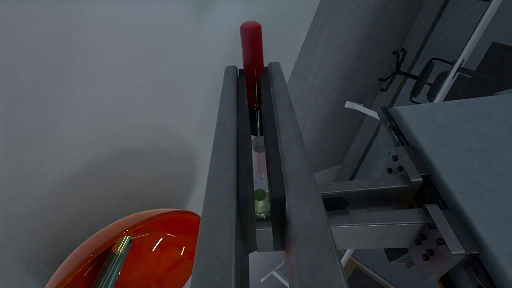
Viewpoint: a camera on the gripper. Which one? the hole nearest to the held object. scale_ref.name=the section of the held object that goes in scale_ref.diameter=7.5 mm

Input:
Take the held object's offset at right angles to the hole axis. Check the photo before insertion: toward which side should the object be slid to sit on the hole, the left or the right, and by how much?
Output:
The left, 2 mm
